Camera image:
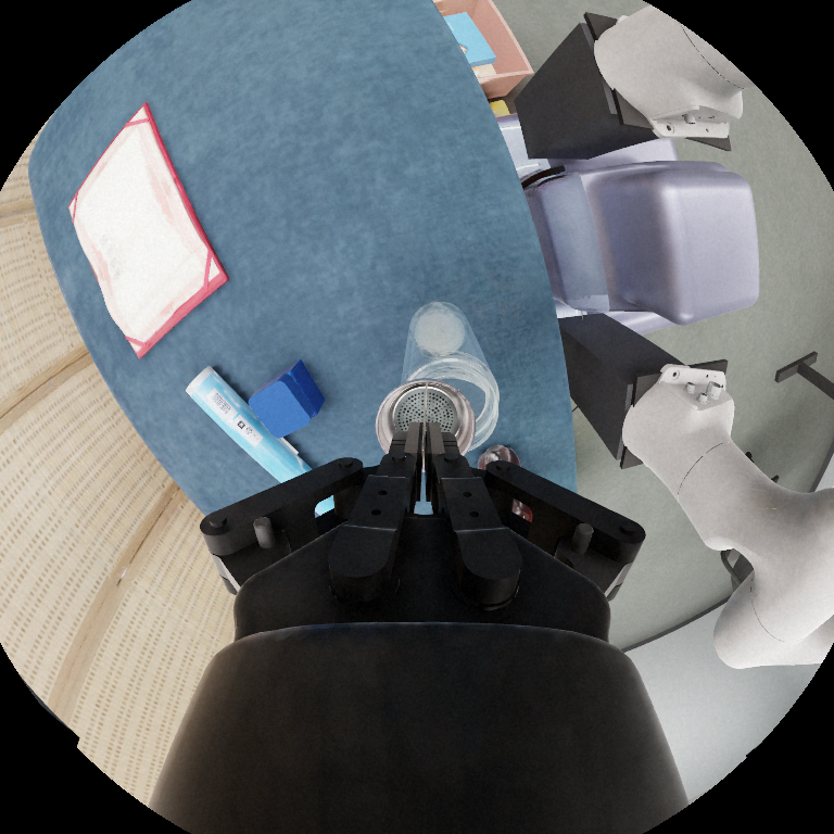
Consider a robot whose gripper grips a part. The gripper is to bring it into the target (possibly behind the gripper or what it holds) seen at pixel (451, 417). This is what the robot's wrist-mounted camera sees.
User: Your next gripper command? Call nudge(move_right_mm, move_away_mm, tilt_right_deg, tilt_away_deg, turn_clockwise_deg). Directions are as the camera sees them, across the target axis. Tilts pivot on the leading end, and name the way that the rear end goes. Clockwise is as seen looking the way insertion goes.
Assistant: nudge(15.0, 10.9, -1, 12, 0)
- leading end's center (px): [425, 418]
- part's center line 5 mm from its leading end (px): [425, 421]
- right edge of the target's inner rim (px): [493, 414]
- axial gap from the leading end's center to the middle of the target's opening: 15.7 mm
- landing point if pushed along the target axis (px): [425, 404]
